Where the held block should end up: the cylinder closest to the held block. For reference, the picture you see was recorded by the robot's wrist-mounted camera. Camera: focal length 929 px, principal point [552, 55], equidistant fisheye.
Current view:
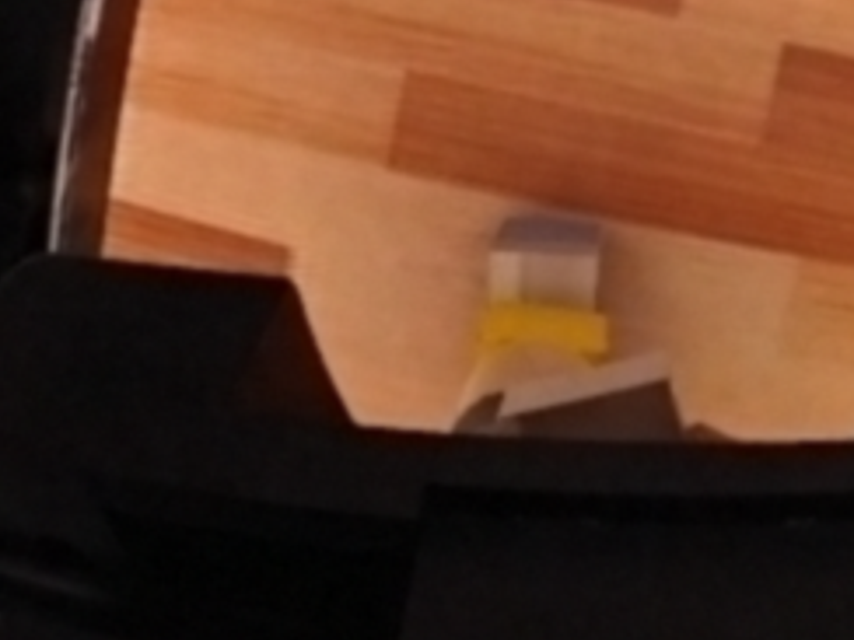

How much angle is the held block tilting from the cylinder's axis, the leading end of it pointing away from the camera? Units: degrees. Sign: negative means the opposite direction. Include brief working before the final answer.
Leading end at [604, 438]
10 mm back along its center line: [604, 462]
If it were straight, that would be at [604, 462]
The difference has a component of 0.0 px nearer to the camera
At about 5.05 px/mm, that's 0.0 / 5.05 = 0.0 mm
Its tail end leans asin(0.0 / 10) = 0° that way
Answer: 0
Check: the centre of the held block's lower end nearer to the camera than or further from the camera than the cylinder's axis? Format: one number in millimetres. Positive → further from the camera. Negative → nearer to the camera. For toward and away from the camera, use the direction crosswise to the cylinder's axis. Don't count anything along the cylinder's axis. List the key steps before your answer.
Leading end at [604, 438], cylinder at [524, 459]
Gap along the axis ≈ 3.2 mm
Pushed straight on, it lands at [604, 432]
Its miss has a component of 34.0 px nearer to the camera
Scale that way ≈ 4.7 px/mm
Offset = 34.0 / 4.7 = 7.2 mm
Answer: -7.2
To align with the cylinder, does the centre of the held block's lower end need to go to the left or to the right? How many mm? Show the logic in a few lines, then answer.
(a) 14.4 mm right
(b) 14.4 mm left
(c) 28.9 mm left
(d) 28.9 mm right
Leading end at [604, 438], cylinder at [524, 459]
Gap along the axis ≈ 3.2 mm
Pushed straight on, it lands at [604, 432]
Its miss has a component of 77.0 px to the right
Scale that way ≈ 5.34 px/mm
Offset = 77.0 / 5.34 = 14.4 mm
Answer: b
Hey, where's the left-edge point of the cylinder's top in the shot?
[444, 450]
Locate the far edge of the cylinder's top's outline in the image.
[519, 527]
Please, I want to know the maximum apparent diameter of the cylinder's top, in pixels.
161 px
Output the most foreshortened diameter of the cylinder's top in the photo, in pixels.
140 px
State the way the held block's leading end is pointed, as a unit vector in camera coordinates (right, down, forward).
[0.06, -0.01, 1.00]
